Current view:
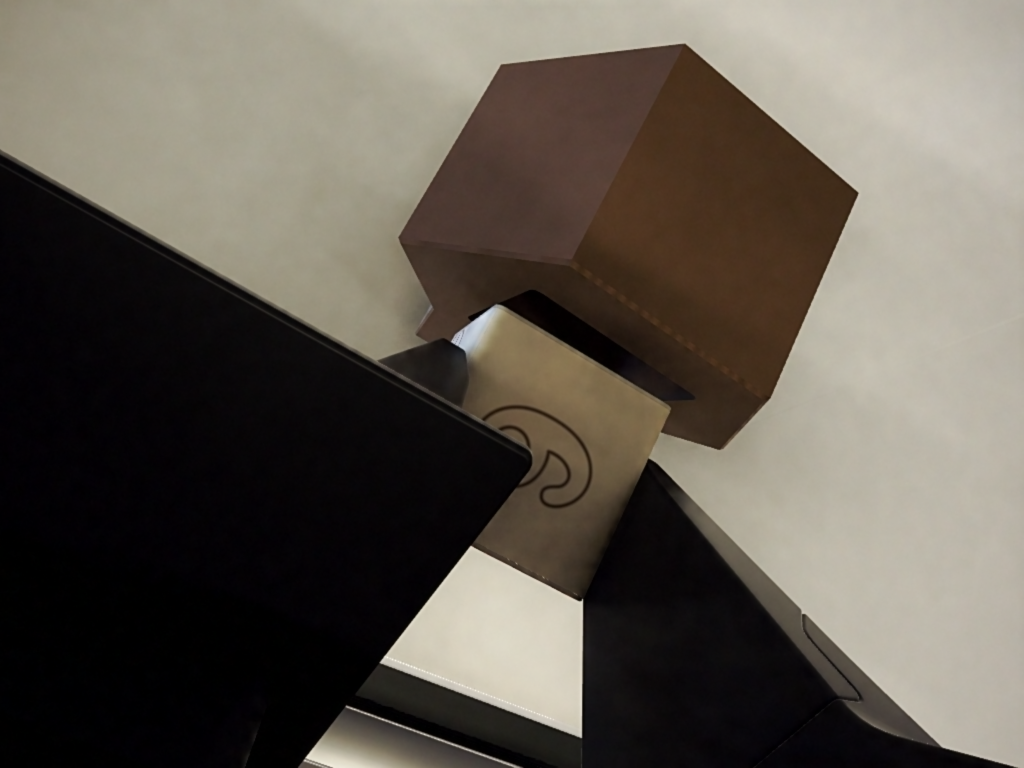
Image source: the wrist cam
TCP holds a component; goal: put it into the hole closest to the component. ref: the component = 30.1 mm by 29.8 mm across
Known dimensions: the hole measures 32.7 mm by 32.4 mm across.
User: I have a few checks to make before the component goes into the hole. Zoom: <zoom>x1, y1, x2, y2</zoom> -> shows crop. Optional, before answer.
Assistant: <zoom>380, 170, 790, 580</zoom>
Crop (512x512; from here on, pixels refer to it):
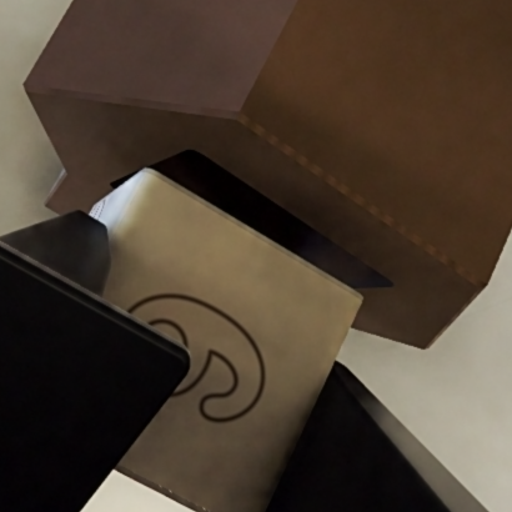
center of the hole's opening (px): (240, 231)
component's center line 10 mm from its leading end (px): (182, 315)
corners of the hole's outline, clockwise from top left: (106, 184), (192, 147), (400, 286), (275, 291)
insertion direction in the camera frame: [0.45, -0.86, 0.22]
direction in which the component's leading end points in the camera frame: [0.45, -0.87, 0.20]
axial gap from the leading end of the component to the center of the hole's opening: 5.7 mm
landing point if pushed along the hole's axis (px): (236, 208)
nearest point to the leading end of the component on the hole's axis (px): (222, 266)
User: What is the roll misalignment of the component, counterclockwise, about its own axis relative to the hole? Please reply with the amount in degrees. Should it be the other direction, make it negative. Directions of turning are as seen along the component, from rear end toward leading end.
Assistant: 5.7
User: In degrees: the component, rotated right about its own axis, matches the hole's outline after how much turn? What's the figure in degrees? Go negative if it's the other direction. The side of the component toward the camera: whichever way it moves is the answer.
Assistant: 5.7
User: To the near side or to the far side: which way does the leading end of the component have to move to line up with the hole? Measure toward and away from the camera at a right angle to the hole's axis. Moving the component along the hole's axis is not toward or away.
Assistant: far side
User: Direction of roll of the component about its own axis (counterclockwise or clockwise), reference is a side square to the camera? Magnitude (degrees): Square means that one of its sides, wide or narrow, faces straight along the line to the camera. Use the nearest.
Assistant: clockwise, 14.4°
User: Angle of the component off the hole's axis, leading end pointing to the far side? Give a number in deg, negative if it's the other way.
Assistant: -0.8
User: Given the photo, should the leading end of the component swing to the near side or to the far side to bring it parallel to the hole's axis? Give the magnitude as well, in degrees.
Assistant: far side, 0.8°
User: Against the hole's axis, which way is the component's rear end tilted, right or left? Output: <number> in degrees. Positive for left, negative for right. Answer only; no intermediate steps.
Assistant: -0.2
